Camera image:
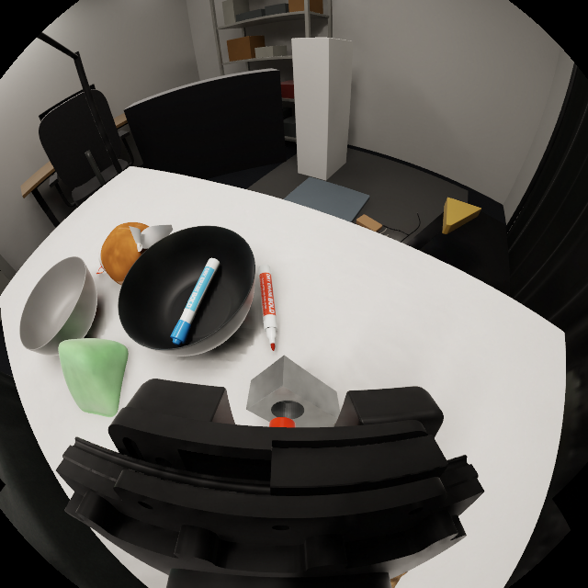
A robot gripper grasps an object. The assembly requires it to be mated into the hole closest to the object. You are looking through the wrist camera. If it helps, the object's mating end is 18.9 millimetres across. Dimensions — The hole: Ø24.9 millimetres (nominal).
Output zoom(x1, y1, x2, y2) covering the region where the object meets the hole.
zoom(220, 350, 330, 460)
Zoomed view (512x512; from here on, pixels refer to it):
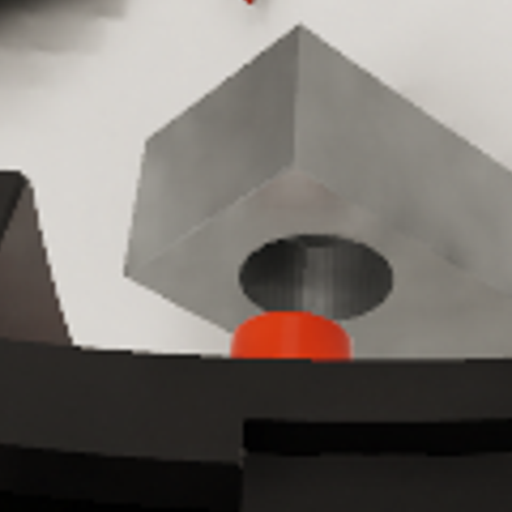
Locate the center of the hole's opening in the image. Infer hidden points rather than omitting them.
(316, 281)
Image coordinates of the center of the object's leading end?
(291, 342)
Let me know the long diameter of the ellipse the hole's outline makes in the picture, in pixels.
155
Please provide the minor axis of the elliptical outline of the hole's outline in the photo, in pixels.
88
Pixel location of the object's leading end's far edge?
(291, 373)
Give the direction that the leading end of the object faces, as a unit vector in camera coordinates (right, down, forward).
[0.00, -0.46, 0.89]
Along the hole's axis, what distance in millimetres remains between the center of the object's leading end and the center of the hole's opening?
22 mm
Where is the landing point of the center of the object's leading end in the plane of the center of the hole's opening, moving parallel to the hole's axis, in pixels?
(295, 225)
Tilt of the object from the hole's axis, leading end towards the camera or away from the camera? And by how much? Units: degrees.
0.3° towards
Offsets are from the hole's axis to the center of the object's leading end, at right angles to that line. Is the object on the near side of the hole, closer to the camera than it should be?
Yes
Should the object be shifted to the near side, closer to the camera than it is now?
No
